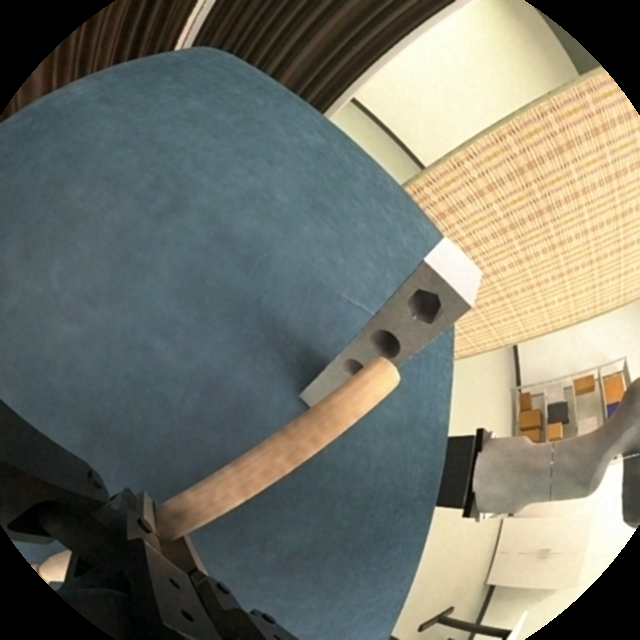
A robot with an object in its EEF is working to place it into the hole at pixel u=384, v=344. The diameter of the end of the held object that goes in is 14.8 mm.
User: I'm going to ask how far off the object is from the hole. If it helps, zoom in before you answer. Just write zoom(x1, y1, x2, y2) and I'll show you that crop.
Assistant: zoom(280, 270, 480, 470)
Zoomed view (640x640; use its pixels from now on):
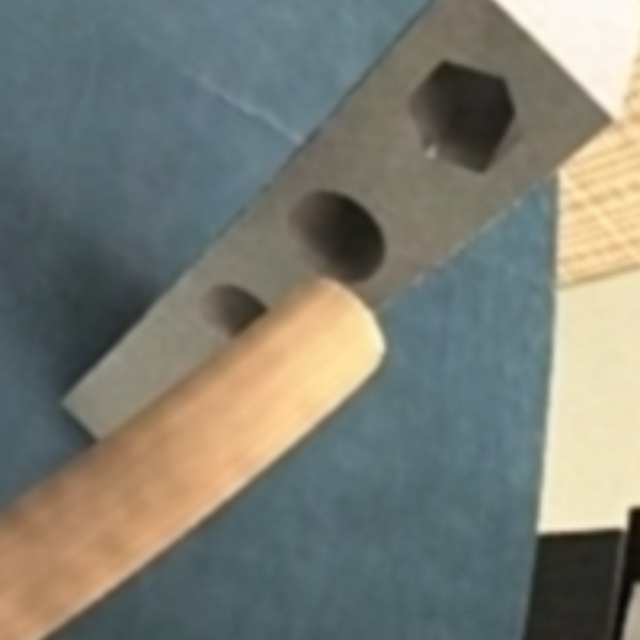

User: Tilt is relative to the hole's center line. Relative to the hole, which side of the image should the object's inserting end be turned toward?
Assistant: Left

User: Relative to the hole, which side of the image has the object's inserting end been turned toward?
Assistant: Right

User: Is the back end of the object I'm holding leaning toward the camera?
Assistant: No.

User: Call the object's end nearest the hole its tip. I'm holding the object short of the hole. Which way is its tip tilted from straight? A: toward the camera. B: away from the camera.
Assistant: A

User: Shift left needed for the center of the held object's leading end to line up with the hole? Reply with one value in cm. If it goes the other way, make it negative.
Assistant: 0.84

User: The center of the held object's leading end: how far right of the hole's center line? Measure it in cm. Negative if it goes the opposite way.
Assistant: 0.84

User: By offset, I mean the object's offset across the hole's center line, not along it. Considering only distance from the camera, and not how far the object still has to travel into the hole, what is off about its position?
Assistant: It is too close to the camera

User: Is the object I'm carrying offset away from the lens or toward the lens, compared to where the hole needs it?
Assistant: It's offset toward the lens.
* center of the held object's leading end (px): (349, 317)
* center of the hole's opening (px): (335, 237)
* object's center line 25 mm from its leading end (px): (203, 439)
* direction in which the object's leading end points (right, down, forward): [0.78, -0.52, 0.34]
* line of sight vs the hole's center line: 43 degrees

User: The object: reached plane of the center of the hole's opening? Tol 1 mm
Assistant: no
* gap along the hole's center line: 2.10 cm
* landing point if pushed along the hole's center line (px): (408, 231)
